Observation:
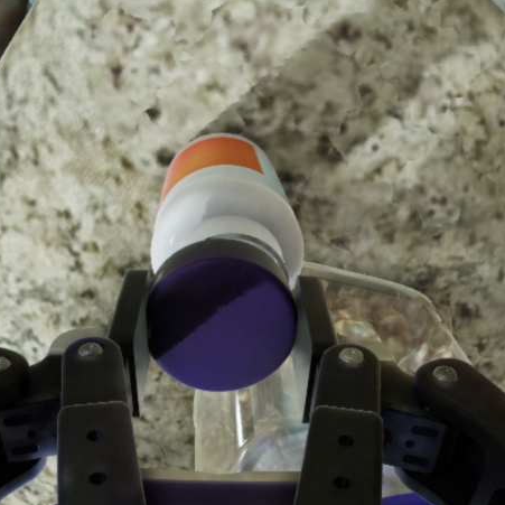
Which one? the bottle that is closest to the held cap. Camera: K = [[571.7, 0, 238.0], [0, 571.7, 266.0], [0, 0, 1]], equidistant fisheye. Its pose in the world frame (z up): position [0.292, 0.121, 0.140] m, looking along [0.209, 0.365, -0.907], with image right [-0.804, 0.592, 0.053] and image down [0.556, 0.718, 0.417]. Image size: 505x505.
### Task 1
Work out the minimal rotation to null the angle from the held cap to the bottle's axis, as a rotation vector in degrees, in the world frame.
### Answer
[1, 1, 0]
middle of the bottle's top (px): (231, 287)
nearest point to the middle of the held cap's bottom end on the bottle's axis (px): (232, 302)
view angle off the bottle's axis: 27°
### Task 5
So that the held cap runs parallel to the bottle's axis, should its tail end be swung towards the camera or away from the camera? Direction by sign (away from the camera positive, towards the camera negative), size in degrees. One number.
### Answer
0
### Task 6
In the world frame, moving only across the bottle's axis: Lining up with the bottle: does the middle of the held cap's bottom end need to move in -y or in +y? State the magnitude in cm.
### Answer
0.18 cm +y
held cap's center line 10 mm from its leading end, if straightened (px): (220, 323)
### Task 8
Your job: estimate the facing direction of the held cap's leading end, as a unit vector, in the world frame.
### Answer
[0.01, -0.01, -1.00]
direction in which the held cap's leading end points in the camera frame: [-0.07, -0.42, 0.91]
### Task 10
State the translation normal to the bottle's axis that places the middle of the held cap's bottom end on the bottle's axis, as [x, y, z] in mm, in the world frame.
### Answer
[-3.2, 1.8, 0.0]
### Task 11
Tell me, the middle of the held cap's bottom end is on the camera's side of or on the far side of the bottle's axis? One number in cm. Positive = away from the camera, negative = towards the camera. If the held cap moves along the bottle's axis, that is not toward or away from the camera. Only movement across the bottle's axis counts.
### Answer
0.03
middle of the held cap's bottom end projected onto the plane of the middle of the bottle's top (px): (218, 289)
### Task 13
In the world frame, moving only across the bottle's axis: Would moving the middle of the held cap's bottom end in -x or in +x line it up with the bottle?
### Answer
-x
